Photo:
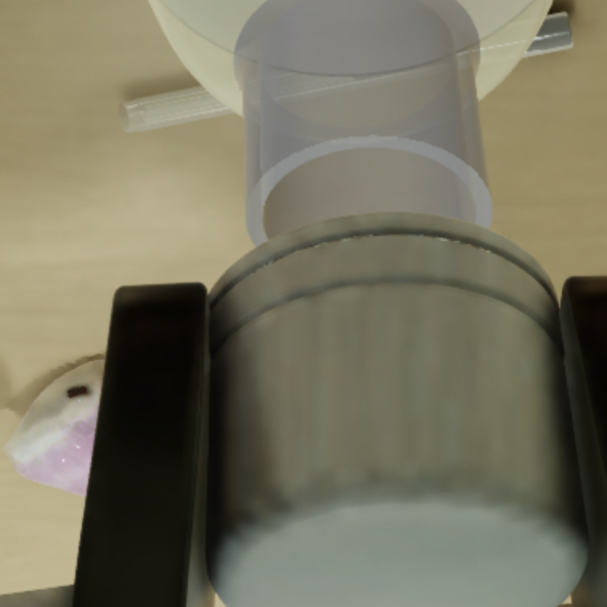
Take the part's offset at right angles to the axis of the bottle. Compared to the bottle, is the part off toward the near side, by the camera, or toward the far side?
Toward the near side, 6 mm.
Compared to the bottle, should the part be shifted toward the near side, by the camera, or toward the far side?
Toward the far side, 6 mm.
